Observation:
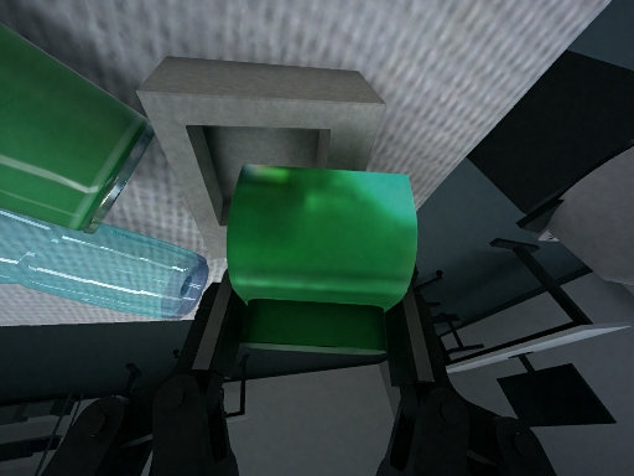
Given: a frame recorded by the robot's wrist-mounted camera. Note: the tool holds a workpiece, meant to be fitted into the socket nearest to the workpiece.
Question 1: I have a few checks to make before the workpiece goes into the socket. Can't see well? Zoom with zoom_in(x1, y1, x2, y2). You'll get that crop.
zoom_in(80, 30, 460, 410)
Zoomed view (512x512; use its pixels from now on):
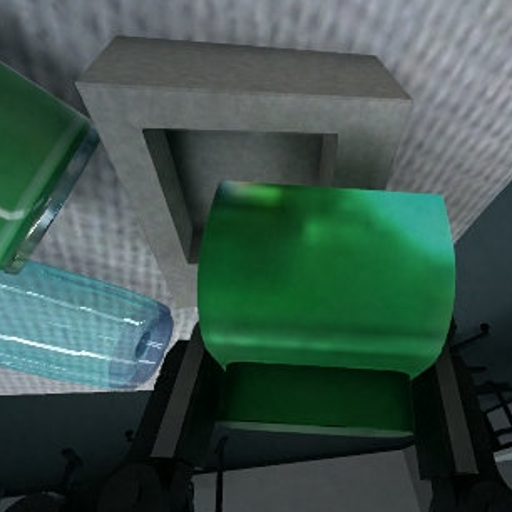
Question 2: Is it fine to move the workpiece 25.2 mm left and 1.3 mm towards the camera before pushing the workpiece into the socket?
No. Swing the workpiece's tail end 12 degrees right and 8 degrees towards the camera, pivoting on its leading end. Roll it 4 degrees clockwise, as seen from its tail end. Then make that move, and slide it straight in.
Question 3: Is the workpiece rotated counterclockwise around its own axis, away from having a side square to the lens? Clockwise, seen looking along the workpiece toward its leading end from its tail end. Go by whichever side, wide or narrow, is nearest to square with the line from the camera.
no
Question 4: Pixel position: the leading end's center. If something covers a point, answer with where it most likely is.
(325, 253)
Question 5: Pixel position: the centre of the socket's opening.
(252, 208)
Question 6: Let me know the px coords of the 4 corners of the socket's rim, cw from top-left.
(140, 127), (339, 133), (320, 258), (187, 264)
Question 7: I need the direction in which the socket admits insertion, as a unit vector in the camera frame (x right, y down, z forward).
[-0.16, -0.77, 0.61]
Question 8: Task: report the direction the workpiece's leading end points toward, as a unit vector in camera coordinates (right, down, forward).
[0.05, -0.86, 0.51]
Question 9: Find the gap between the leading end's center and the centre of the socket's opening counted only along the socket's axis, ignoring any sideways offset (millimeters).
28.6
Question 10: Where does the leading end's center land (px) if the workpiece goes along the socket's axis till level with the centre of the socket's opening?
(313, 204)
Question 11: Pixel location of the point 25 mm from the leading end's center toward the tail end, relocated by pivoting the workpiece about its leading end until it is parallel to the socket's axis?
(338, 311)
